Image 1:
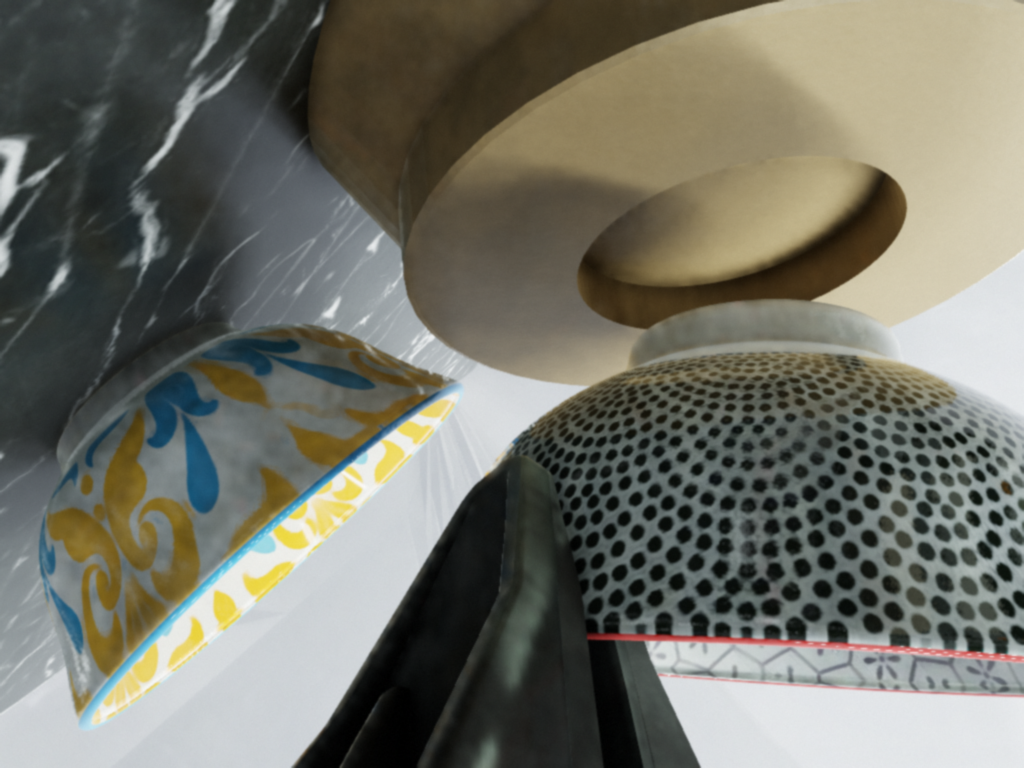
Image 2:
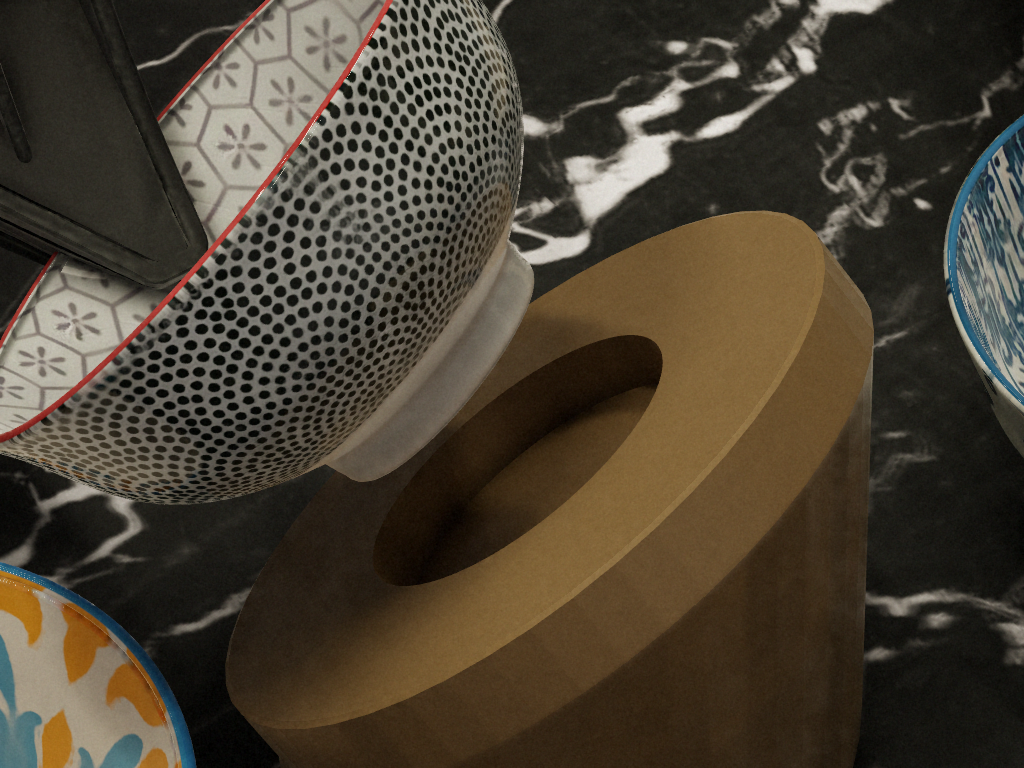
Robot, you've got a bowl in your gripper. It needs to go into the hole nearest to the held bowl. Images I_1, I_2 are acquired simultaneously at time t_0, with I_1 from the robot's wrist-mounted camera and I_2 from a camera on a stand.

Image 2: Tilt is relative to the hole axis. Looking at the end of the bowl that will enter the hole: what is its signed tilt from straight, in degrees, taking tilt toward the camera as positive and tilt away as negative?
3°

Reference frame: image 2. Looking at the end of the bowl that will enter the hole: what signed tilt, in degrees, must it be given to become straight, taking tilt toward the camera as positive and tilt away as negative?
-3°

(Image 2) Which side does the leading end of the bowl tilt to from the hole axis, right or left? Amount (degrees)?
right, 11°

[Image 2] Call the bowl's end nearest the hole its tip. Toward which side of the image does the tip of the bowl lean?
Right

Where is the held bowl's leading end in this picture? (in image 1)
(758, 352)

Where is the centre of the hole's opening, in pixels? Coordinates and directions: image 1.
(736, 257)

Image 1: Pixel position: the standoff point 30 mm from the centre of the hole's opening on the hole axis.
(771, 397)

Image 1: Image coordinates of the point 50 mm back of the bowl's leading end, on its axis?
(766, 624)

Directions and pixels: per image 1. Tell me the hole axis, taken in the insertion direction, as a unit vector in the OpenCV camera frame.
[-0.12, -0.92, 0.38]

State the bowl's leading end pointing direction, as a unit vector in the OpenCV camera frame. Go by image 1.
[0.07, -0.94, 0.34]

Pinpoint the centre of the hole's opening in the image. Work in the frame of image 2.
(515, 458)

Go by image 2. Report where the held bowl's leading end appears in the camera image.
(444, 374)

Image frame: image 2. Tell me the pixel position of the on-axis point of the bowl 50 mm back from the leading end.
(225, 195)

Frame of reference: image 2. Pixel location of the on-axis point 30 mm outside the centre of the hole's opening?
(412, 333)

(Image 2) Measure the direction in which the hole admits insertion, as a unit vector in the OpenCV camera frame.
[0.60, 0.73, 0.33]

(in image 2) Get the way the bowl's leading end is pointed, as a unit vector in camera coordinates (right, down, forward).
[0.74, 0.61, 0.27]

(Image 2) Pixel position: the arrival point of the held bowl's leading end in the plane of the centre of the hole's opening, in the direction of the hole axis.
(515, 459)

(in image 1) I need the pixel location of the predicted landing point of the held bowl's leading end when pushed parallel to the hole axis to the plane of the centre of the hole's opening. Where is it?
(735, 258)
